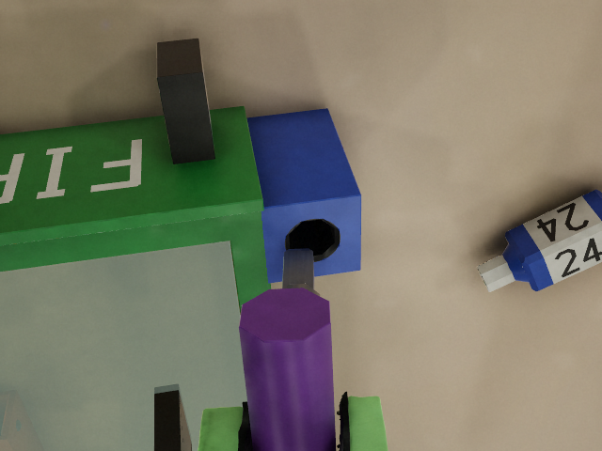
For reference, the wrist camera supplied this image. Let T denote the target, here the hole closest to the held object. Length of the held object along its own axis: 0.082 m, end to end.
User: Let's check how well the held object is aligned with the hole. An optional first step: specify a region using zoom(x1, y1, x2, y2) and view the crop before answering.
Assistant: zoom(220, 200, 370, 350)
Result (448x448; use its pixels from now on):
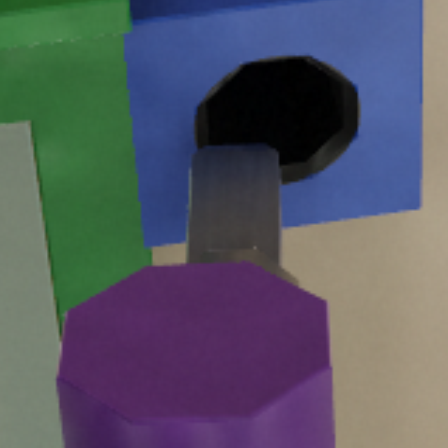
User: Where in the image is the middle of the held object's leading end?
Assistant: (237, 171)
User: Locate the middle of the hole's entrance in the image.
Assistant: (277, 122)
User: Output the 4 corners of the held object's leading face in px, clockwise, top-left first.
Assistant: (197, 141), (272, 137), (276, 201), (201, 204)
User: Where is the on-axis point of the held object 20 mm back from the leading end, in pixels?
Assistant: (235, 292)
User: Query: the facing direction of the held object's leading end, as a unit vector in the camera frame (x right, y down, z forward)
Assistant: [0.00, -0.48, 0.88]
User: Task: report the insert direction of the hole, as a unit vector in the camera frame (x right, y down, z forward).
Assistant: [-0.16, -0.61, 0.77]
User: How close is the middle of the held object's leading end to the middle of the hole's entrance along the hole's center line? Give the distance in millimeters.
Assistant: 3.9 mm
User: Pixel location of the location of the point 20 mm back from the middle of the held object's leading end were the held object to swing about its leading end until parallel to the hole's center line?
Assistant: (273, 321)
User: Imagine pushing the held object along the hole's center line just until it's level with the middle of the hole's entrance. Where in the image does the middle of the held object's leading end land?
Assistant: (230, 145)
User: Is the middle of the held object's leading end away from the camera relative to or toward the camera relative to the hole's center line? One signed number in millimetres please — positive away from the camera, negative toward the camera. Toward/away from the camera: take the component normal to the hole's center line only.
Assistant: 1.3
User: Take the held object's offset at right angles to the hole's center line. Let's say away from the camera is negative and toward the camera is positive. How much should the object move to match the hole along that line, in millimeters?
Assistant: +1.3 mm
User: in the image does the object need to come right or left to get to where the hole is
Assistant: right
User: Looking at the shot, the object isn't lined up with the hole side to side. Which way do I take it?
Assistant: Right
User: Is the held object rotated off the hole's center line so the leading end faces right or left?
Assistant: right
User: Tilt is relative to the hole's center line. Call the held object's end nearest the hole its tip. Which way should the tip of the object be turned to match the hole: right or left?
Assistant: Left
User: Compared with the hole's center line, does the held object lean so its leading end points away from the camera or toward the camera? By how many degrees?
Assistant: 11.5° away
